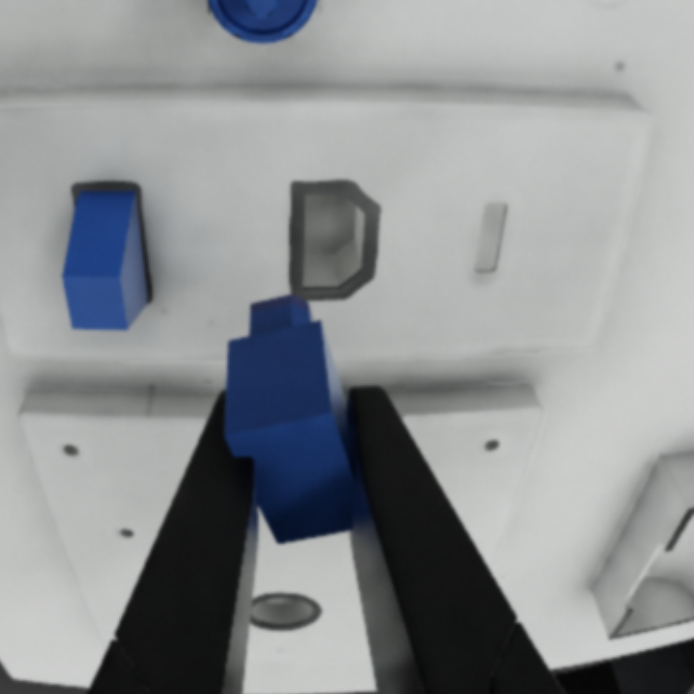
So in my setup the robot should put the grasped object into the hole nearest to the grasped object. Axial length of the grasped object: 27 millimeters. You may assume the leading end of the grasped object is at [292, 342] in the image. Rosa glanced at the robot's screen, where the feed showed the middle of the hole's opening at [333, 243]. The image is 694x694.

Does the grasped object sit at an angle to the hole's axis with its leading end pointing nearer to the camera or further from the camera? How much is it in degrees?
0°

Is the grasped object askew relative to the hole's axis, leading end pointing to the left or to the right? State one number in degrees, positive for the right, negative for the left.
-1

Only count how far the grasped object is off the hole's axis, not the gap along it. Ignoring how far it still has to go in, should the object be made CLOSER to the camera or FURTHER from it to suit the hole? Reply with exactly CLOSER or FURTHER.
CLOSER

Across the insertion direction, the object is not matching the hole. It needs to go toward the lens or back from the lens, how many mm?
Toward the lens, 3 mm.
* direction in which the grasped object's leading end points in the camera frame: [-0.06, -0.48, 0.88]
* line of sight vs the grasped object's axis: 38°
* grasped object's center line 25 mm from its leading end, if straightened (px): [299, 474]
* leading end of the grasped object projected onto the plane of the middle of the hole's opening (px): [289, 262]
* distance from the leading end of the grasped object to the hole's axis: 8 mm
